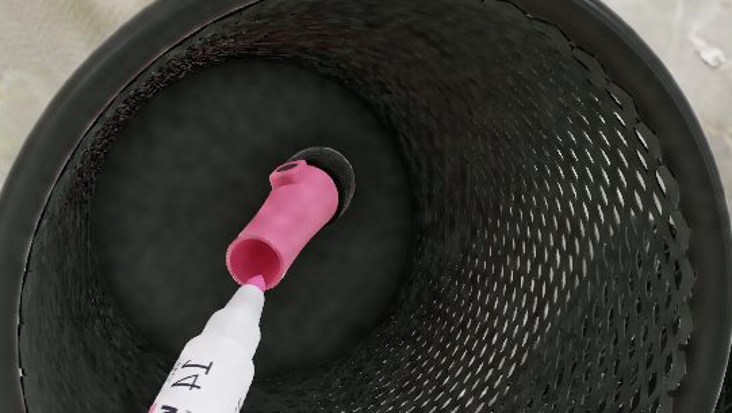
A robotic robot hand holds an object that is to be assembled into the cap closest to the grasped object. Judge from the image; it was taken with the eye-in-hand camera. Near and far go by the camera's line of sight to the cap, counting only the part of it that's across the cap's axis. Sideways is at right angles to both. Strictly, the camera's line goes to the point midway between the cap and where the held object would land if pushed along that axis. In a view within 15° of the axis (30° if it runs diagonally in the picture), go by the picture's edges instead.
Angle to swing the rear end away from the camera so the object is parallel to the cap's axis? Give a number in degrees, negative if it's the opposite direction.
-4
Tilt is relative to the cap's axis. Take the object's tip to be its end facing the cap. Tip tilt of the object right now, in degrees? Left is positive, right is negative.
+6°
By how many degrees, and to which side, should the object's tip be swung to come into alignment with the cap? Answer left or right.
6 degrees, right
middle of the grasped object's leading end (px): (260, 276)
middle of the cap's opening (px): (254, 263)
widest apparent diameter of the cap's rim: 53 px
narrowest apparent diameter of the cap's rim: 46 px
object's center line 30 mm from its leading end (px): (205, 389)
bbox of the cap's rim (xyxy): [229, 238, 280, 286]
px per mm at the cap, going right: 5.7
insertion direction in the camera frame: [0.34, -0.41, 0.85]
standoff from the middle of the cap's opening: 2.9 mm
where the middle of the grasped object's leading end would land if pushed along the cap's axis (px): (265, 269)
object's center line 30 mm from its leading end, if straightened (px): (194, 368)
